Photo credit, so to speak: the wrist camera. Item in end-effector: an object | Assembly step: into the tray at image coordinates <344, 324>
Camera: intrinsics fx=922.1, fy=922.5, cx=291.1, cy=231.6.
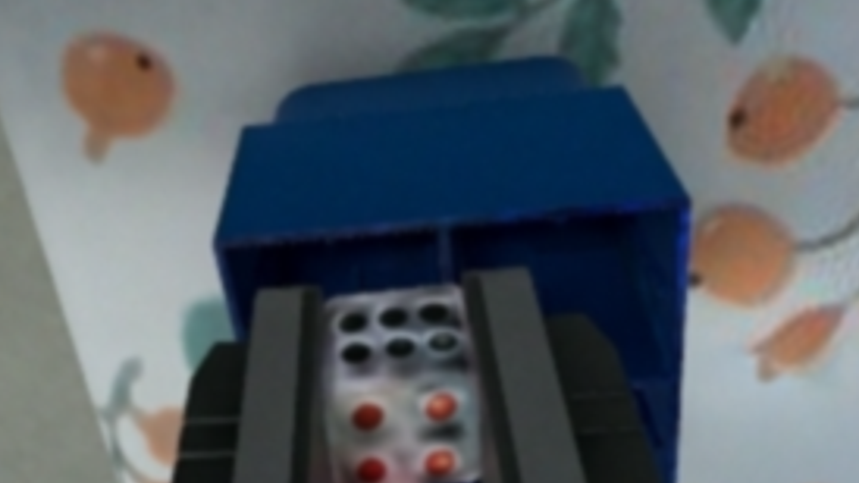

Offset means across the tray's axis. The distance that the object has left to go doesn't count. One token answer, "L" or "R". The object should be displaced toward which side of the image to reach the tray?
L
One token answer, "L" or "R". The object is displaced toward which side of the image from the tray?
R
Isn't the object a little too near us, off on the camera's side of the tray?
Yes
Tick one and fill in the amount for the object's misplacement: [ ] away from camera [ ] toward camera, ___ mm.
Toward camera, 11.3 mm
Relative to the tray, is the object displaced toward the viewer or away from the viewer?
Toward the viewer
